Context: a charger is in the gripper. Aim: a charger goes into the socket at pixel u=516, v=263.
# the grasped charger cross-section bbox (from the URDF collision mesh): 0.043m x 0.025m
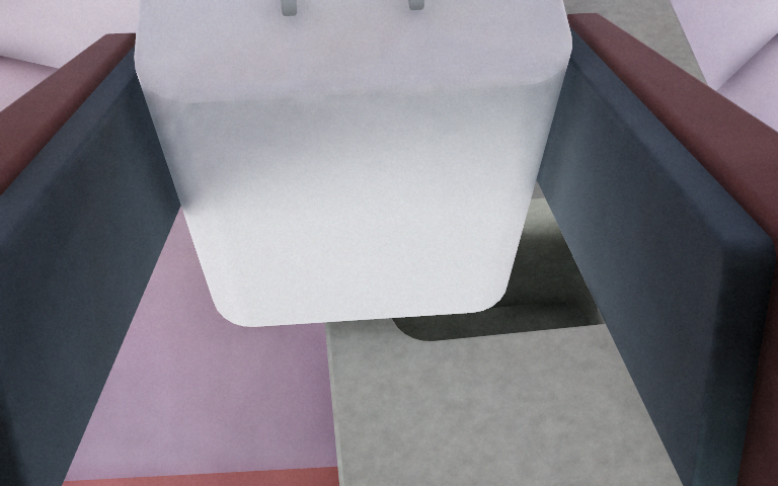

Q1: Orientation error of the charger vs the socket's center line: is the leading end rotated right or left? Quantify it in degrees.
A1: Left, 1°
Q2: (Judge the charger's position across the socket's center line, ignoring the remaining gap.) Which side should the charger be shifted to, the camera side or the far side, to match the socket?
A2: The far side, 8.9 mm.
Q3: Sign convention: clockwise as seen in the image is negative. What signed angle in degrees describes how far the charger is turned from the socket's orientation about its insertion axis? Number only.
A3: -2
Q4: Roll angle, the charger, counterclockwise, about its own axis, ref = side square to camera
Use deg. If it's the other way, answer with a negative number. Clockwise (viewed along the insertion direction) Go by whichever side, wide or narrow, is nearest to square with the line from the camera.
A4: 2
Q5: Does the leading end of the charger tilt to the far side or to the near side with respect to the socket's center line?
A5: Far side
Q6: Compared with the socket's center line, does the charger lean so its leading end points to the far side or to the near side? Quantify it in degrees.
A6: Far side, 4°
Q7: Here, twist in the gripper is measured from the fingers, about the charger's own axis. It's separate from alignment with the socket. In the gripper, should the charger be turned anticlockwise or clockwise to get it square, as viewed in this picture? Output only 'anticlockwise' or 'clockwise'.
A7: clockwise
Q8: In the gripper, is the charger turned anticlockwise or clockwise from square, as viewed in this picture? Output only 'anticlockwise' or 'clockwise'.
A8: anticlockwise
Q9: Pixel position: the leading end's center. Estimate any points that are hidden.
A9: (358, 247)
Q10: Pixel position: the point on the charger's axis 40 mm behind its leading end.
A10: (353, 66)
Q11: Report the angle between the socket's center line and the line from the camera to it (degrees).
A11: 35°
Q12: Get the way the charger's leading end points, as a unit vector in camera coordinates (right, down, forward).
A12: [-0.02, 0.51, 0.86]
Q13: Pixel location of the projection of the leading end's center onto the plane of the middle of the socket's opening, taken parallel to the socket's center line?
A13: (359, 292)
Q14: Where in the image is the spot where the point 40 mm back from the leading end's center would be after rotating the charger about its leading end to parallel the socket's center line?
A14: (353, 48)
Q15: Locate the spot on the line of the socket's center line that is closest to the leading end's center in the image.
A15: (527, 218)
